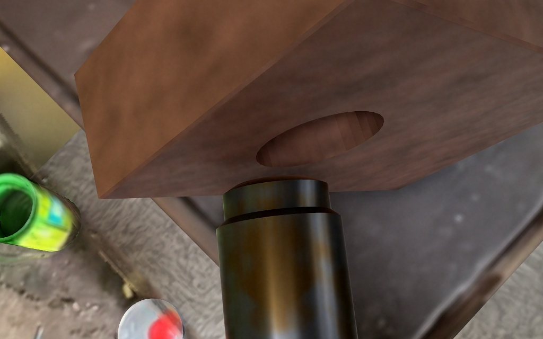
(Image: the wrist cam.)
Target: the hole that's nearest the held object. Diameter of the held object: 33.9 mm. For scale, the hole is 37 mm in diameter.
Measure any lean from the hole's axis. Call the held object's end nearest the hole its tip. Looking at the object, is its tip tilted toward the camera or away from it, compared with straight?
toward

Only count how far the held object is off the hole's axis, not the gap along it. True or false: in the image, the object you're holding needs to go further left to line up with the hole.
False

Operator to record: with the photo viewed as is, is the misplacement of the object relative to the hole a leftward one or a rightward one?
Leftward

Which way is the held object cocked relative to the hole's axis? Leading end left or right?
Right

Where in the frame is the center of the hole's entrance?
(319, 141)

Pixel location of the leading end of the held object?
(274, 183)

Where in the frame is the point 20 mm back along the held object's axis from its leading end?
(282, 257)

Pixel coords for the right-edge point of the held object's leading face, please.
(323, 177)

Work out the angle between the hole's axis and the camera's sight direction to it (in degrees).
72

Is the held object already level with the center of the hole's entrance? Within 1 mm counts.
No

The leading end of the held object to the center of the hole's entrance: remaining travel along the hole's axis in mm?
8.4 mm

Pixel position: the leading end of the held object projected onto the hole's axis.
(328, 169)

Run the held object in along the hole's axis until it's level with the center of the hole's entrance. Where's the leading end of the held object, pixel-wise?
(266, 156)
